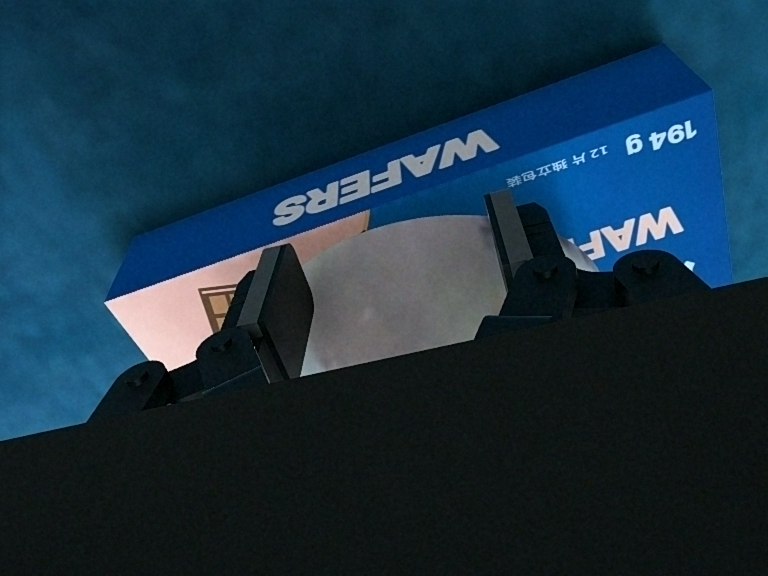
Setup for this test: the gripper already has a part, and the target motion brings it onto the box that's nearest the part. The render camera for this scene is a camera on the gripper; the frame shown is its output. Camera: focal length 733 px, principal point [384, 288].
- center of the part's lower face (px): [432, 336]
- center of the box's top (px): [430, 312]
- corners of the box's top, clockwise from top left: [101, 302], [713, 85], [742, 322], [232, 470]
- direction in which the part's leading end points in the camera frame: [-0.08, -0.78, 0.62]
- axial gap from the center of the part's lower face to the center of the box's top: 20.3 mm
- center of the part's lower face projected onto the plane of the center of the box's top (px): [428, 300]
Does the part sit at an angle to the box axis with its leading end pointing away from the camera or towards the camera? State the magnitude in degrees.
16° towards
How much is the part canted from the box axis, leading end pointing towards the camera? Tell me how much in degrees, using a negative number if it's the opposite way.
+16
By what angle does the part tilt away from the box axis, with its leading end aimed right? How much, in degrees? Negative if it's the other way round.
-1
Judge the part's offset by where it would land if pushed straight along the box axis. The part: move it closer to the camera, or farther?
Farther
